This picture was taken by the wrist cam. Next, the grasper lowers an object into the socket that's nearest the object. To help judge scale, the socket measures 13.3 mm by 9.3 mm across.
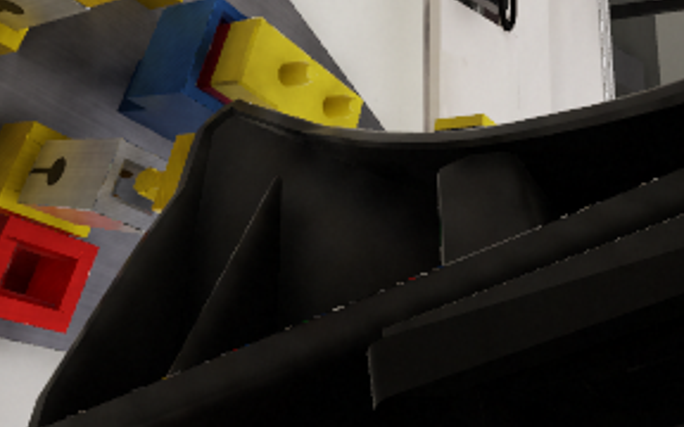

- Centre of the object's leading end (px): (152, 188)
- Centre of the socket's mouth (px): (138, 187)
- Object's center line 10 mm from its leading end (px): (173, 187)
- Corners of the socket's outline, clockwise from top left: (125, 160), (164, 179), (151, 214), (110, 196)
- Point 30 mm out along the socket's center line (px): (208, 192)
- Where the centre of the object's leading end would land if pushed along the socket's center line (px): (145, 188)
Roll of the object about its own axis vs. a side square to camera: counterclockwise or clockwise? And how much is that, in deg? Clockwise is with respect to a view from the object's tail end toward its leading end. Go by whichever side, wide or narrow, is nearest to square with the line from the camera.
Clockwise, 23°
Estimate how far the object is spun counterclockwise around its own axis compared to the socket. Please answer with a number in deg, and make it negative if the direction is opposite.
-1
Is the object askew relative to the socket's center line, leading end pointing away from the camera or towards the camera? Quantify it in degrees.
Away, 1°
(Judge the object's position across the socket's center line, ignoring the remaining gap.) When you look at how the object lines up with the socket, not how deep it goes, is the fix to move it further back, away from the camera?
No
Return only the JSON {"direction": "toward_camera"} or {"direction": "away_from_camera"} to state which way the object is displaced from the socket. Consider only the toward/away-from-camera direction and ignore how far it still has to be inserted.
{"direction": "away_from_camera"}
